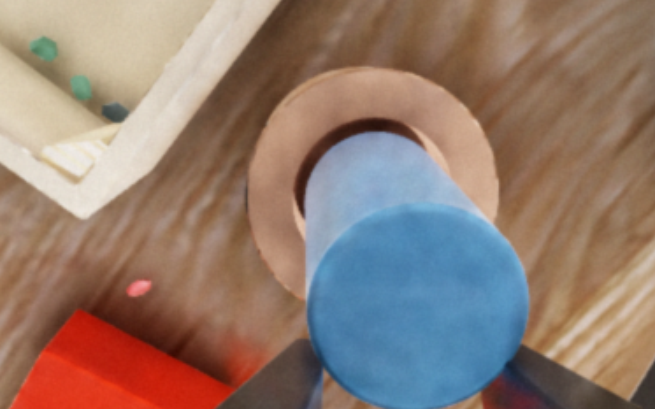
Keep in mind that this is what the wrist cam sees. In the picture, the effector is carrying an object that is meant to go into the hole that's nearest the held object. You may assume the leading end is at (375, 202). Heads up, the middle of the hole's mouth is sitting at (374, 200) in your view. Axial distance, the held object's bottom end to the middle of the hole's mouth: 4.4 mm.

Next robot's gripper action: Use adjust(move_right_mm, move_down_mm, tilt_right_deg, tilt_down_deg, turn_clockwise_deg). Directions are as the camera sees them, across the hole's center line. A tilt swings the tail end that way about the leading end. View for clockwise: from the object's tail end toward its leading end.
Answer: adjust(0.2, 0.4, 1, -3, 0)
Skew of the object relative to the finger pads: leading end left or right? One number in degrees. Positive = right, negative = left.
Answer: -2
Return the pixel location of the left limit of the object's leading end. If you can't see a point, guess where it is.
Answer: (304, 203)
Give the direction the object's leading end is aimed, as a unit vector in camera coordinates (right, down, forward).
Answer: [-0.08, -0.31, 0.95]
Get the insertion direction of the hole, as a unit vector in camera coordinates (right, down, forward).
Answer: [-0.09, -0.26, 0.96]
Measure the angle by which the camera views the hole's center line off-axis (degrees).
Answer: 12
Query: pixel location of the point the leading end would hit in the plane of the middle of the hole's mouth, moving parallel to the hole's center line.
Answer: (373, 198)
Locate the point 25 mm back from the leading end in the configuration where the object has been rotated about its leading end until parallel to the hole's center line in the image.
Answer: (391, 228)
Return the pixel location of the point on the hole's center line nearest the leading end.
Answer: (376, 203)
